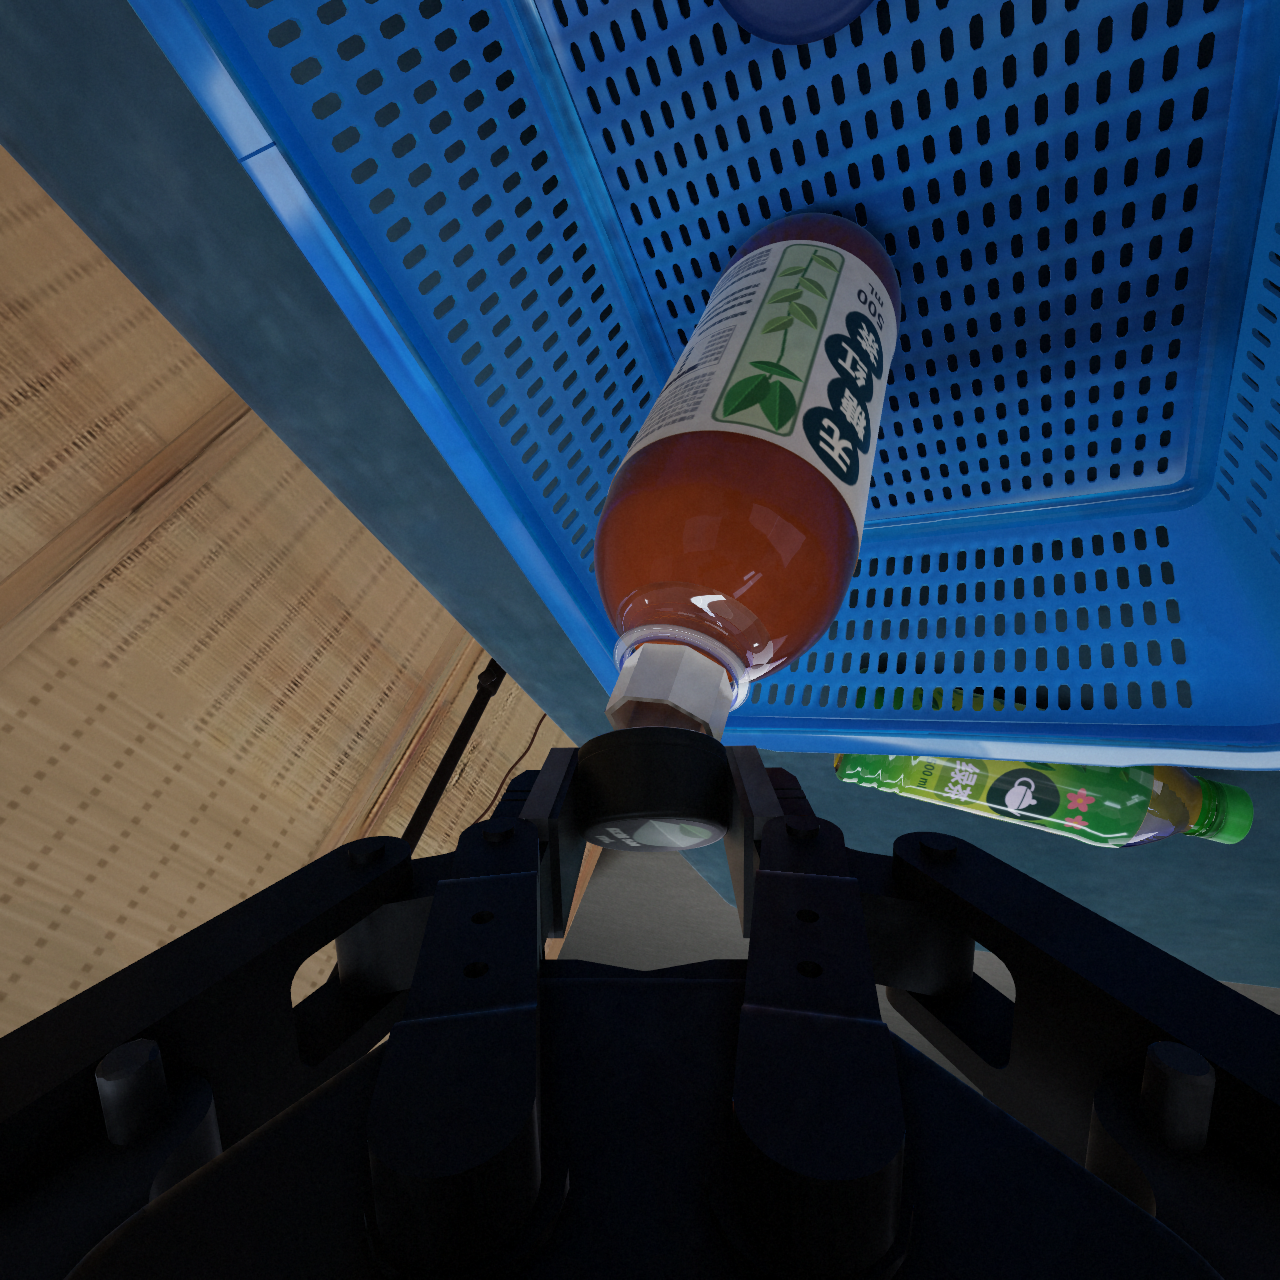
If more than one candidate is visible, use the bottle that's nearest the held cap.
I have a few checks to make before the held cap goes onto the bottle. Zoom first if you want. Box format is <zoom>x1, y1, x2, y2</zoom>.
<zoom>520, 610, 780, 870</zoom>
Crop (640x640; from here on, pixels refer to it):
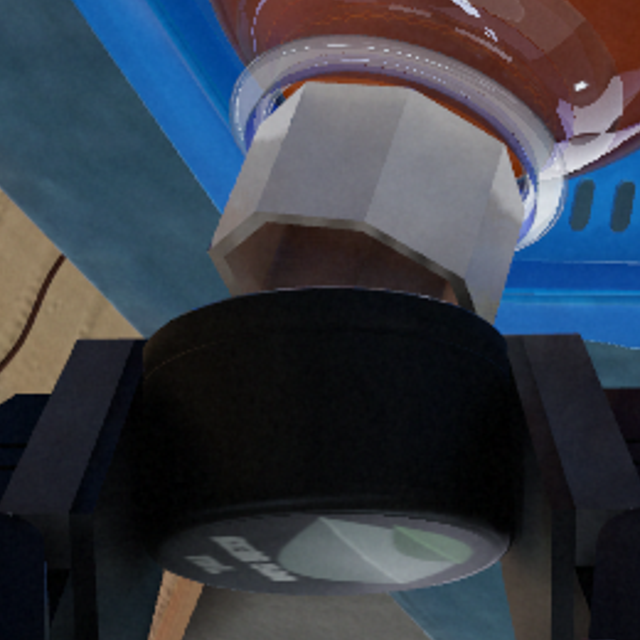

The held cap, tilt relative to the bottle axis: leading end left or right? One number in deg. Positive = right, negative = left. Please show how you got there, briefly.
Leading end at (325, 353)
10 mm back along its center line: (327, 470)
If it were straight, that would be at (288, 458)
The difference has a component of 40.4 px right
At about 12.36 px/mm, that's 40.4 / 12.36 = 3.3 mm
Its back end leans asin(3.3 / 10) = 19° that way, so its leading end points left
So: -19

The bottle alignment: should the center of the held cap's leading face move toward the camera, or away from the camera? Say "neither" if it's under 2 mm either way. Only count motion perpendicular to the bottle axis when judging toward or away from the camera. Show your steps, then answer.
Leading end at (325, 353), bottle at (346, 298)
Gap along the axis ≈ 5.7 mm
Pushed straight on, it lands at (344, 297)
Its miss has a component of 0.0 px toward the camera
Scale that way ≈ 5.69 px/mm
Offset = 0.0 / 5.69 = 0.0 mm
So: neither

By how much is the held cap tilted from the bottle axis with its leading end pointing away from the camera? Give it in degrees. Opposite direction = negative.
-6

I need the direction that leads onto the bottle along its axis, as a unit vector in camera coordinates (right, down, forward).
[0.30, -0.76, 0.58]

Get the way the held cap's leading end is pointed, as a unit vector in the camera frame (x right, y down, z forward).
[-0.01, -0.87, 0.49]

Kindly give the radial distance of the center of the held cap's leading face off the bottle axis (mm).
0.2 mm

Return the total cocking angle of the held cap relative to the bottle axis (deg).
20 degrees
